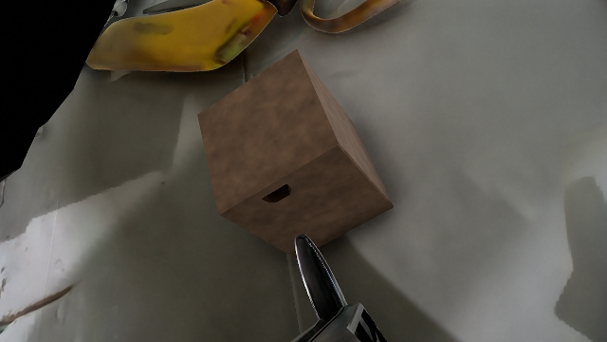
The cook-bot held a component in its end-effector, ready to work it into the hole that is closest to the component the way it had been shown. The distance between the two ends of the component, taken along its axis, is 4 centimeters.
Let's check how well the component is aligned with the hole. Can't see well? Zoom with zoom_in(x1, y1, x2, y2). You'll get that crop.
zoom_in(190, 42, 490, 342)
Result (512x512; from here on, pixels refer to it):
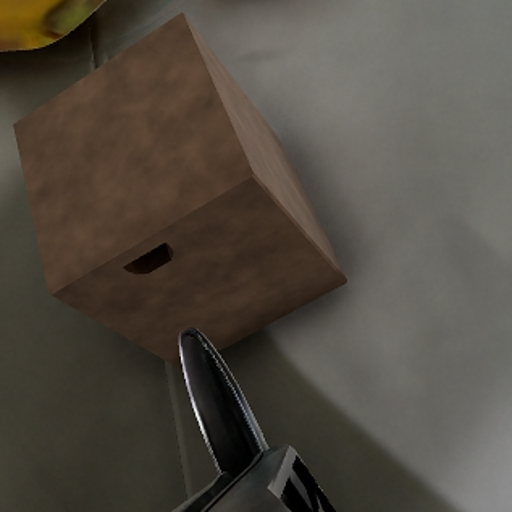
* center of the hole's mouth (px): (151, 261)
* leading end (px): (190, 330)
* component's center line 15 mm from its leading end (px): (233, 430)
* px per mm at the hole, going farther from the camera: 3.4
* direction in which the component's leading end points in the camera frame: [-0.39, -0.85, 0.34]
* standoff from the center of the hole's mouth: 19.2 mm
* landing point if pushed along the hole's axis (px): (156, 226)
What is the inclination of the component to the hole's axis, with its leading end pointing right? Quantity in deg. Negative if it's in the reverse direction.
-5
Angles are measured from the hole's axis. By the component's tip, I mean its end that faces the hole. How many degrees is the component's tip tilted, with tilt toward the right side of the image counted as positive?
-5°
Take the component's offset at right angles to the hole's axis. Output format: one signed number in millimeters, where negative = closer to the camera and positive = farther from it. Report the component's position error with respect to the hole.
-8.8
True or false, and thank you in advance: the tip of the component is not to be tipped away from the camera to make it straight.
False
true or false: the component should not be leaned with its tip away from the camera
false
